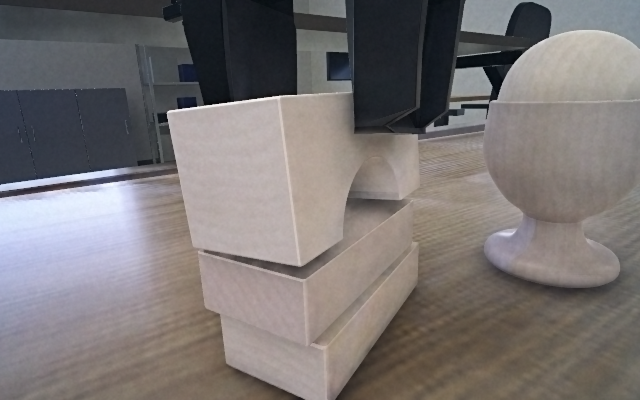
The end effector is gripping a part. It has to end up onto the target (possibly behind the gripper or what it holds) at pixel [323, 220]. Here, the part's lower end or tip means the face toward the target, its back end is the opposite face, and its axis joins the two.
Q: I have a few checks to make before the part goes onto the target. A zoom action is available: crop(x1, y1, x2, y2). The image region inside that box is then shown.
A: crop(100, 10, 490, 400)
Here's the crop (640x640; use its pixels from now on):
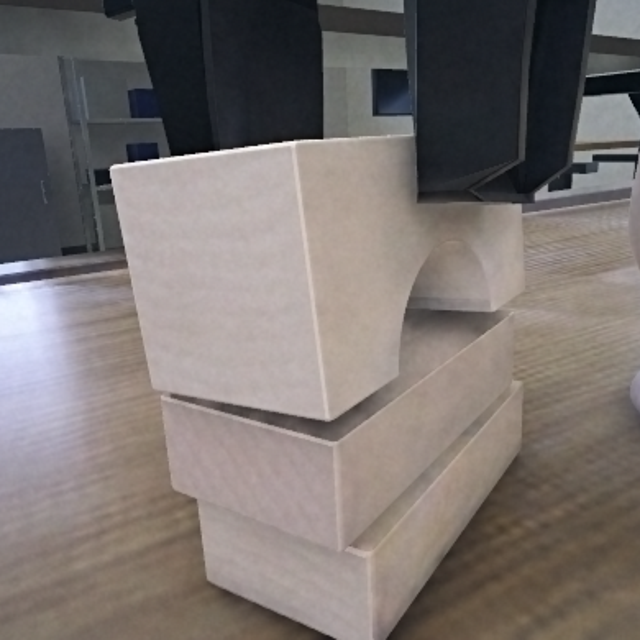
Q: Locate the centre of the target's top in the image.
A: (366, 345)
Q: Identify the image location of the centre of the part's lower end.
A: (370, 333)
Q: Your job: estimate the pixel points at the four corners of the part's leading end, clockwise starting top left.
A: (151, 391), (390, 287), (526, 291), (330, 424)
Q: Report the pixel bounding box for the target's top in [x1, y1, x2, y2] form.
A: [154, 294, 518, 443]
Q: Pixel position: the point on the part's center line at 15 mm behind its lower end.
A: (360, 238)
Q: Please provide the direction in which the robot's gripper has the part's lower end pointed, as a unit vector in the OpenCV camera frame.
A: [0.10, 0.97, 0.24]
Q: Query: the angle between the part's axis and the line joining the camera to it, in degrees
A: 74
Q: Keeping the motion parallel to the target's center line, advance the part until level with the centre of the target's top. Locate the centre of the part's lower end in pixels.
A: (370, 348)
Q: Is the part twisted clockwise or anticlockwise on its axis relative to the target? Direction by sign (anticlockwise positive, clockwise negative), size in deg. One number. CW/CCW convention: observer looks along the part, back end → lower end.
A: -1
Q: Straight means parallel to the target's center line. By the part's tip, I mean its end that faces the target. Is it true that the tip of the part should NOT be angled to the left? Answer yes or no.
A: no
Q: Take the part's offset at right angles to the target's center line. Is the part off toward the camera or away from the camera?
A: toward the camera
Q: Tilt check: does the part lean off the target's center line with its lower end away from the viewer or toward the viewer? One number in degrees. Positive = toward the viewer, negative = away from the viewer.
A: 2
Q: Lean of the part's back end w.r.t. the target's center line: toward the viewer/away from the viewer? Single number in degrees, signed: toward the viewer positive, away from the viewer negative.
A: -2
